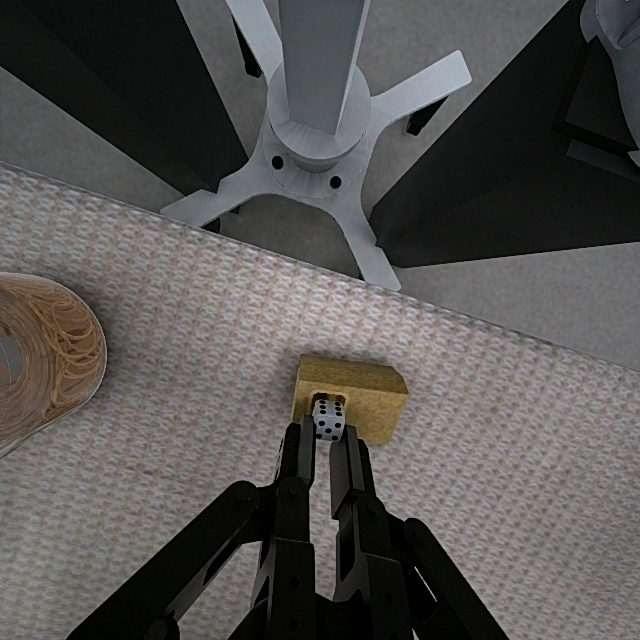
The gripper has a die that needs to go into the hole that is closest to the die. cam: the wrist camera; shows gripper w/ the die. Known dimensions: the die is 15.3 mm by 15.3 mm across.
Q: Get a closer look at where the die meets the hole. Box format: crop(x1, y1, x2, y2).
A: crop(300, 360, 400, 460)
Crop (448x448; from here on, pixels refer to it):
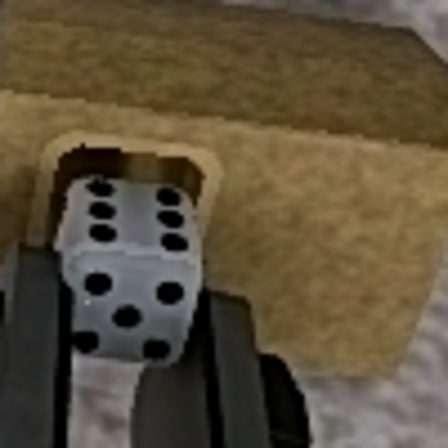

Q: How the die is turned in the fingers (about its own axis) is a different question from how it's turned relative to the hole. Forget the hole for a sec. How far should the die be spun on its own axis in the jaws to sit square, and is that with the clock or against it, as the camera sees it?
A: 9 degrees with the clock

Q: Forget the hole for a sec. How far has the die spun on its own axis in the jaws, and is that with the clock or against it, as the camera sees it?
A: 9 degrees against the clock

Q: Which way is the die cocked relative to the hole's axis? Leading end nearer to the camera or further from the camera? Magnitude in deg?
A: Further, 8°

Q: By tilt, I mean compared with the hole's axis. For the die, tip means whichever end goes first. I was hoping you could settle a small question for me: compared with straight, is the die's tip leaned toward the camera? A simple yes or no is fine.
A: No

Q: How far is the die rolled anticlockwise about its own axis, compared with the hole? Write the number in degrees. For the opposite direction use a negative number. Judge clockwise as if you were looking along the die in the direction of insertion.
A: 0

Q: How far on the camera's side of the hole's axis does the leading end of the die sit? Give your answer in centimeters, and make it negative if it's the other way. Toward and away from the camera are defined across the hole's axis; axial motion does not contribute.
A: -0.01
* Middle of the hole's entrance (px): (122, 205)
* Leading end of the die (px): (121, 225)
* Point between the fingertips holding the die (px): (104, 372)
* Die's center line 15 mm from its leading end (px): (127, 315)
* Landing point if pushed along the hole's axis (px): (120, 206)
